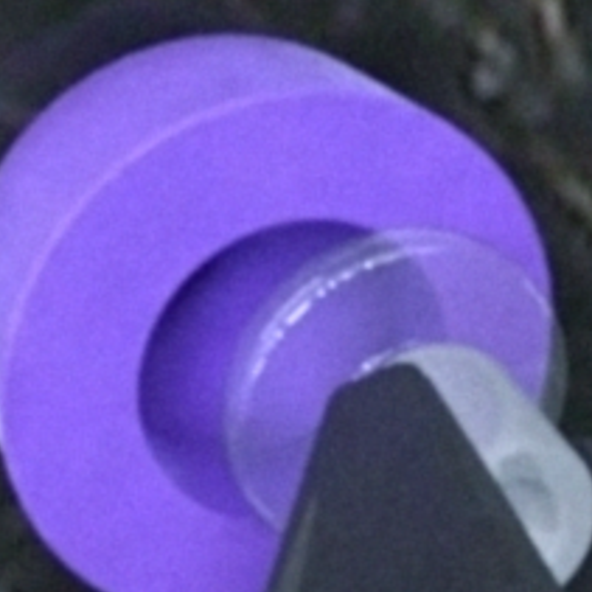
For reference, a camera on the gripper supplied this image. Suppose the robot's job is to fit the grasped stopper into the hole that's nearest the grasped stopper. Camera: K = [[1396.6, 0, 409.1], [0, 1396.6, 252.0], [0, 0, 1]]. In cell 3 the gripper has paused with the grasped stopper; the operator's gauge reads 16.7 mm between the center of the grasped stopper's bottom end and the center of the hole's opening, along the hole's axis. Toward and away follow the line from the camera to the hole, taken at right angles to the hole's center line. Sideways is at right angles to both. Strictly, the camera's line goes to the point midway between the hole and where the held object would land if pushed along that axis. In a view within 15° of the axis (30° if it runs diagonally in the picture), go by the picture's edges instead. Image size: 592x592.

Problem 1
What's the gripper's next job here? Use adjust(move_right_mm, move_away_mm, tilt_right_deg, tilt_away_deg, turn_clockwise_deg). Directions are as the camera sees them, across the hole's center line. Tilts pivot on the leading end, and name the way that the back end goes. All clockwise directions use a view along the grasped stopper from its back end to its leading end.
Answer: adjust(-6.5, 1.5, 3, 0, 0)
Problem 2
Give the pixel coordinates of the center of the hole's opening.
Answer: (299, 375)
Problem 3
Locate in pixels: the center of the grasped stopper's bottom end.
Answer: (388, 387)
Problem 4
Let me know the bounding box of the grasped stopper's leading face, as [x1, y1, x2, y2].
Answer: [217, 221, 546, 540]
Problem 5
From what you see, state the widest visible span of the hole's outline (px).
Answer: 330 px
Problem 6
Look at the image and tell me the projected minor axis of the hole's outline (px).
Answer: 280 px
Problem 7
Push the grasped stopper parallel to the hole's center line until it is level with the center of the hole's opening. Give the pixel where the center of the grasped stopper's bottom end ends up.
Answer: (332, 329)
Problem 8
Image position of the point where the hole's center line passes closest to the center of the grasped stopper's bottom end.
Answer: (351, 436)
